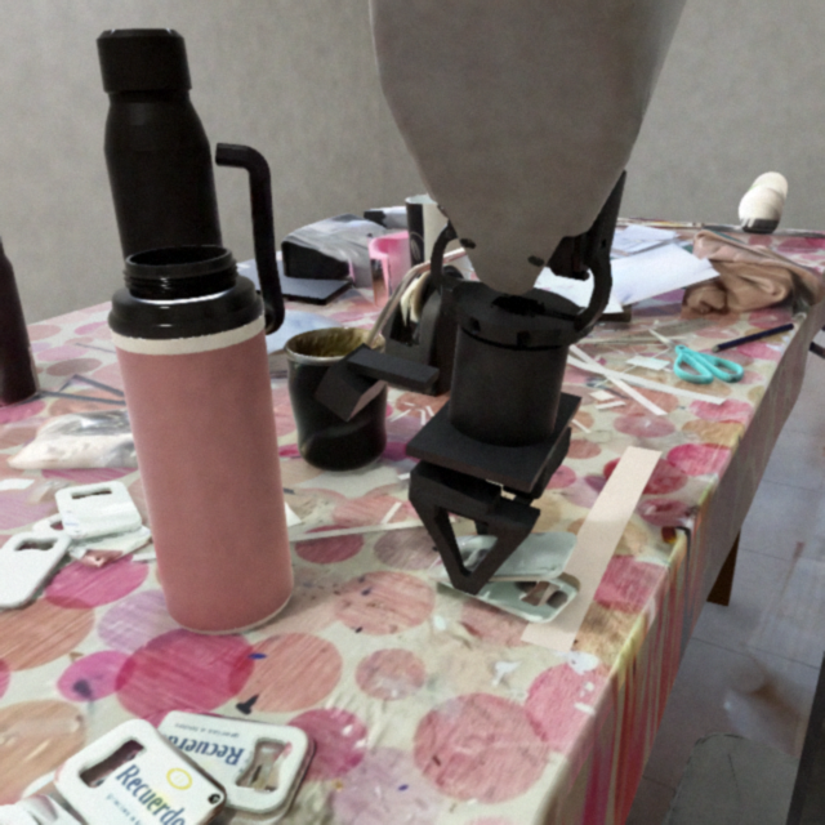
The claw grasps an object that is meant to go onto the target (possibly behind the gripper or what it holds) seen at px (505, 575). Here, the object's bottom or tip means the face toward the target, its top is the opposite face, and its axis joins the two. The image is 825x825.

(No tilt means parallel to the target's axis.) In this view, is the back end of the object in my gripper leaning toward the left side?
Yes
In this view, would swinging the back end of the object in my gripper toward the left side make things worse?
Yes
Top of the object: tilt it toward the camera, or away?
Toward
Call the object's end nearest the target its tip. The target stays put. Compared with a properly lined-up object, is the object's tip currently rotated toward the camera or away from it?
The tip is rotated 6° toward the camera.
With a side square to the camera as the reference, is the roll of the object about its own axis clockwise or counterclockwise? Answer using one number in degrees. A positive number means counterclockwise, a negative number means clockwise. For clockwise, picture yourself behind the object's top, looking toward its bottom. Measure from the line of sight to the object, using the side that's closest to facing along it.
-27
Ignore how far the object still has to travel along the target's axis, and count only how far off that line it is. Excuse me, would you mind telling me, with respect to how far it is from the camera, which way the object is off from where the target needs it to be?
Too near the camera
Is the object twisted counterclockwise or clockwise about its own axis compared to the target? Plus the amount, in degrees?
counterclockwise, 13 degrees
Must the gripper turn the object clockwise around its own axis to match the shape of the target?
yes
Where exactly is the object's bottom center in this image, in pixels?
[502, 559]
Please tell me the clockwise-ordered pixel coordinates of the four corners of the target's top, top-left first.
[425, 571], [470, 535], [587, 579], [546, 623]
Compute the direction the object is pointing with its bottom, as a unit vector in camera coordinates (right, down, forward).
[0.27, 0.93, 0.26]
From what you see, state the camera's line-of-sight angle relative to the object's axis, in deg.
63 degrees
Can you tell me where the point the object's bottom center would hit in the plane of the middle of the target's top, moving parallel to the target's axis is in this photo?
[502, 580]
